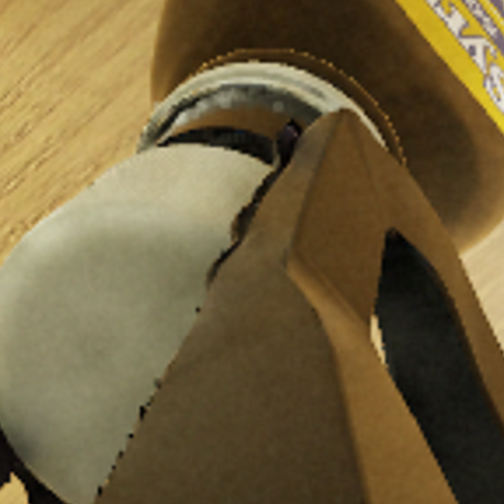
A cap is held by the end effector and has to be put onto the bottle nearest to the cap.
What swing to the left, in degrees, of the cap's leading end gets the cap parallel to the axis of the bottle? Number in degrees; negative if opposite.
3
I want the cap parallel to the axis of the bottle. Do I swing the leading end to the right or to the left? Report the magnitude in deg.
3 degrees left
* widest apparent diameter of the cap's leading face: 336 px
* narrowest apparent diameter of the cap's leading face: 294 px
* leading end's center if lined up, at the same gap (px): (163, 330)
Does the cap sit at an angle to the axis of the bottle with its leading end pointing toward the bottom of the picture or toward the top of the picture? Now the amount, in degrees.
4 degrees down
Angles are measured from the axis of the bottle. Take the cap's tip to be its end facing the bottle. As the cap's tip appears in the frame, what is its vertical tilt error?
Tip tilted down
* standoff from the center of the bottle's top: 19.7 mm
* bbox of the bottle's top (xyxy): [114, 128, 344, 352]
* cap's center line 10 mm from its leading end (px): (163, 348)
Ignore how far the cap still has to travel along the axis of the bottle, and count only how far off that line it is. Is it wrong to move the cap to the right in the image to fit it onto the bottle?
Yes
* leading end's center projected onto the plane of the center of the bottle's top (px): (266, 221)
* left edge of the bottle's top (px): (111, 232)
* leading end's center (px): (206, 306)
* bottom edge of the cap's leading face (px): (205, 460)
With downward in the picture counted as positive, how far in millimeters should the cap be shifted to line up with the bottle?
+2.8 mm
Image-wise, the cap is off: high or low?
High
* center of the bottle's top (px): (227, 243)
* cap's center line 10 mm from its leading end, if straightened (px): (169, 358)
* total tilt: 5 degrees
